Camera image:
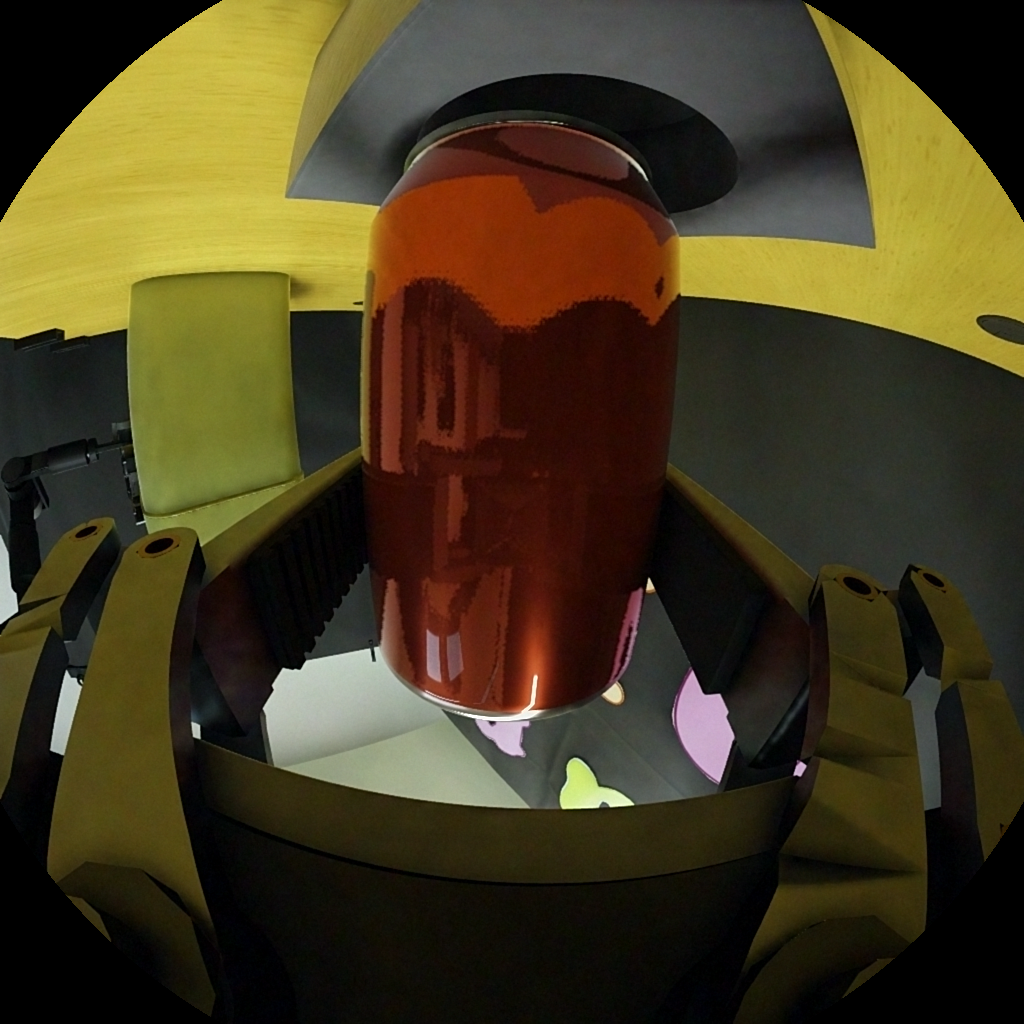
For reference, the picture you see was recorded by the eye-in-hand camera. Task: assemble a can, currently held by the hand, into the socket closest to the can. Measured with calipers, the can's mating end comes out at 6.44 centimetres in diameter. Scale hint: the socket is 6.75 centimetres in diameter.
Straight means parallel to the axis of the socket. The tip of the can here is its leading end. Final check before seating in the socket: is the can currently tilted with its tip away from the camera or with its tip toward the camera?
It is tilted with its tip 4° away from the camera.

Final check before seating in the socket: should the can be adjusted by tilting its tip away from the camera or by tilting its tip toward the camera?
It should be adjusted by tilting its tip 4° toward the camera.

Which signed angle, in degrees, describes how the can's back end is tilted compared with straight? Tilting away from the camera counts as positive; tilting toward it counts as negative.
-4°

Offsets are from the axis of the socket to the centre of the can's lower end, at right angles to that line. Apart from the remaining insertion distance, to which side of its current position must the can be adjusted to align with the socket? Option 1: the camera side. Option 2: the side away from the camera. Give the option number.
1

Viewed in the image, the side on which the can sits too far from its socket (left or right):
Left
